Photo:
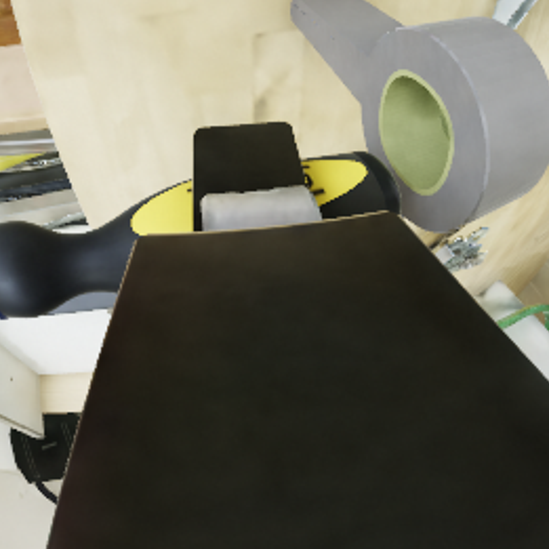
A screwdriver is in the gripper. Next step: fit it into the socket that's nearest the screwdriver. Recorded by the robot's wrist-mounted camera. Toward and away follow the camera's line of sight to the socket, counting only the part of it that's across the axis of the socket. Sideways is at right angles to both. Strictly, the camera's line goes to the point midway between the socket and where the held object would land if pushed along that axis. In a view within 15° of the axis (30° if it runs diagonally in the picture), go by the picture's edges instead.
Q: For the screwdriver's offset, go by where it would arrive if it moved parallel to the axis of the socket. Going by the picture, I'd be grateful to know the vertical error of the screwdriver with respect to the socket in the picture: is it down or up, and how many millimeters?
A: Down, 12.2 mm
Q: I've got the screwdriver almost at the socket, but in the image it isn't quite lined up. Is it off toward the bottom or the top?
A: bottom
